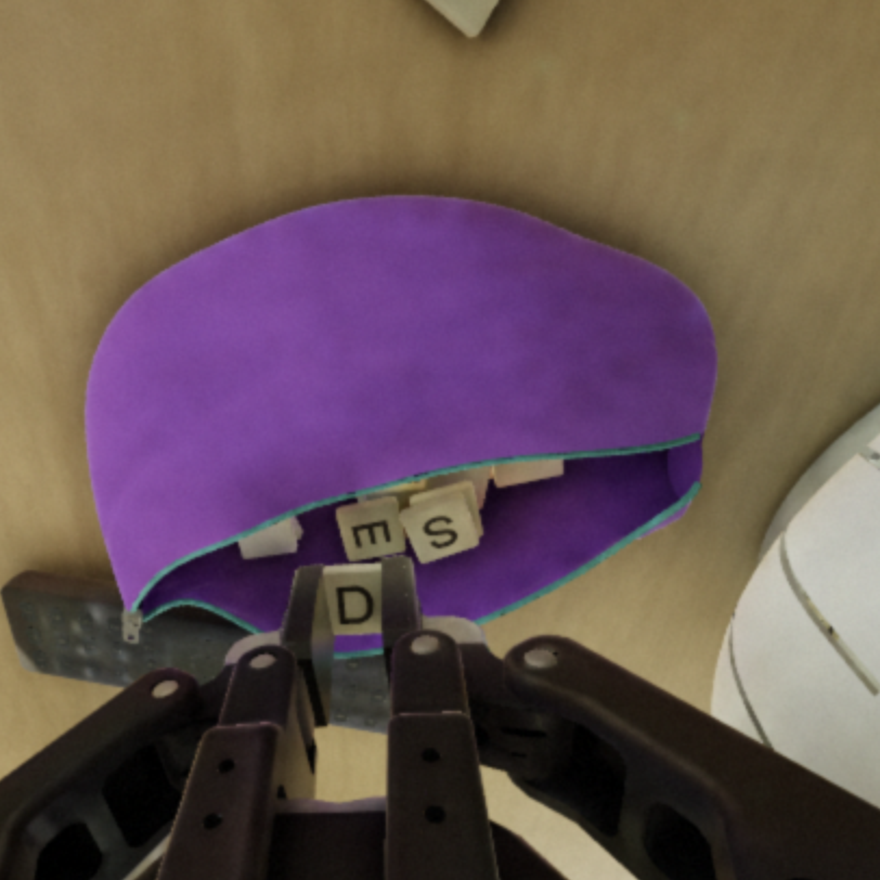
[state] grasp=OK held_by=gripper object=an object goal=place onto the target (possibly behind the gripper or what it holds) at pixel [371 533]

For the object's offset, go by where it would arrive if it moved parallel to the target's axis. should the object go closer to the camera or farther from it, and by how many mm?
farther from the camera, 2.9 mm

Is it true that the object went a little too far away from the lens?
No

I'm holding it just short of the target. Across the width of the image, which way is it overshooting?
To the left.

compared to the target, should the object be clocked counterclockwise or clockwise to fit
counterclockwise

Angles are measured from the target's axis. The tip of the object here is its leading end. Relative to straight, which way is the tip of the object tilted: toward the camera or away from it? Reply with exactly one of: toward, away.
away

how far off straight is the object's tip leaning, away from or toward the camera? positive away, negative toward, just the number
+10°

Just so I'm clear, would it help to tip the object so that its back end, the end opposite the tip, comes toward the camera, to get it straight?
No
